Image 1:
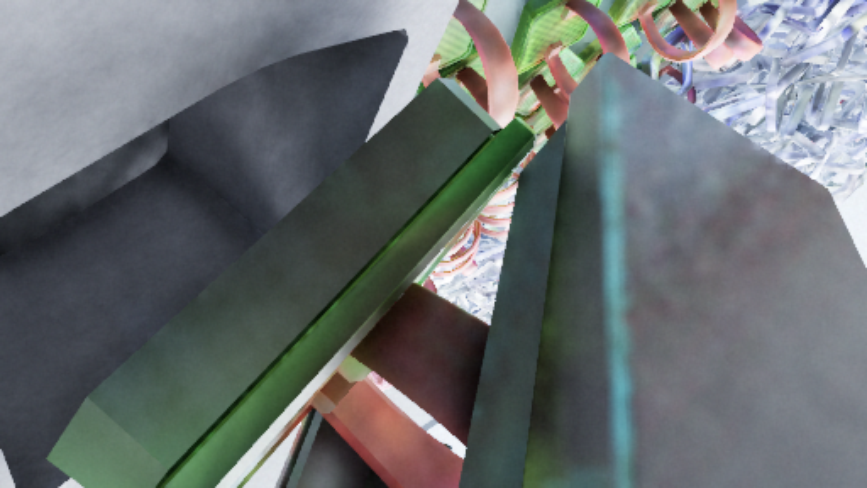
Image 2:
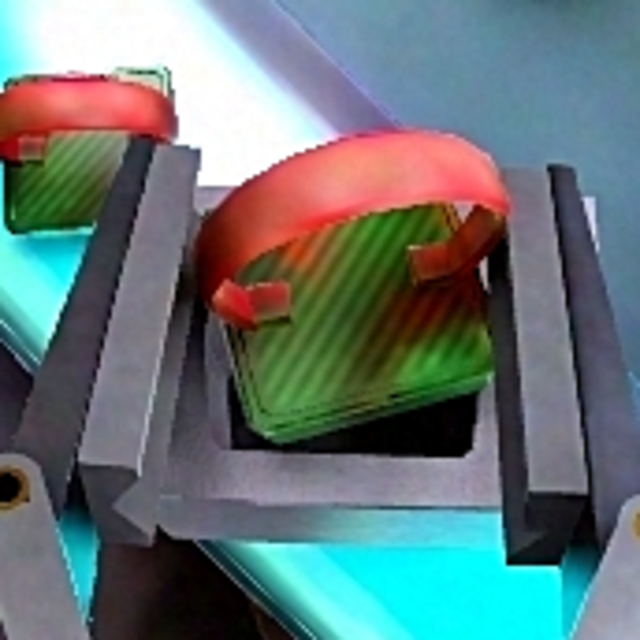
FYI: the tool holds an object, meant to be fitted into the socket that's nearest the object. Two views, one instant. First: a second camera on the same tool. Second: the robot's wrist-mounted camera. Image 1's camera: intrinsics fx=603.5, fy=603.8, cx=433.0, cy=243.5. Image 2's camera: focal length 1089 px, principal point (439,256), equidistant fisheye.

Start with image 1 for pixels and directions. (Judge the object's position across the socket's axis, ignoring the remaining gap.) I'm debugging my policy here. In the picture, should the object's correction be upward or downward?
Downward
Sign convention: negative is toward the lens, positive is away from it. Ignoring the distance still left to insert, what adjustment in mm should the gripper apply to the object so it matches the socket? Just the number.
-2.1
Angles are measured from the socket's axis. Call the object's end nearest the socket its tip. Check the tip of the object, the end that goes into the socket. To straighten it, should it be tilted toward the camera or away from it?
Away from it
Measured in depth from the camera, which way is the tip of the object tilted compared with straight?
Toward the camera
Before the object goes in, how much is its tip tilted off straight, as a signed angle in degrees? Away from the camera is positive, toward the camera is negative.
-4°
